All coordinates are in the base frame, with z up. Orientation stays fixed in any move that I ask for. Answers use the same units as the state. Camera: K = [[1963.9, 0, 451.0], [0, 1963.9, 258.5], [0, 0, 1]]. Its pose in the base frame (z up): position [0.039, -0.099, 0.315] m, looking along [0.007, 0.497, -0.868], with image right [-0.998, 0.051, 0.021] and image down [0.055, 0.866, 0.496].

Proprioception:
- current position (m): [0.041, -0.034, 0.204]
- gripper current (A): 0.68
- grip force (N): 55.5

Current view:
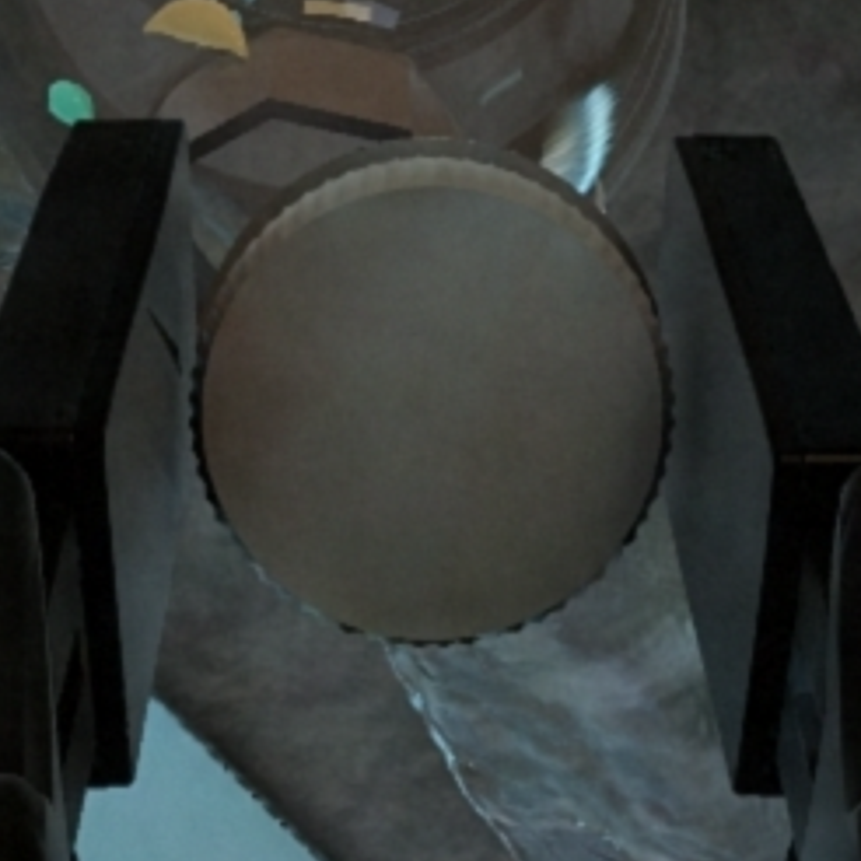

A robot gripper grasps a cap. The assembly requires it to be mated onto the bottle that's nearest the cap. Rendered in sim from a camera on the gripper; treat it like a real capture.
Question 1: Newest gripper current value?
0.68 A
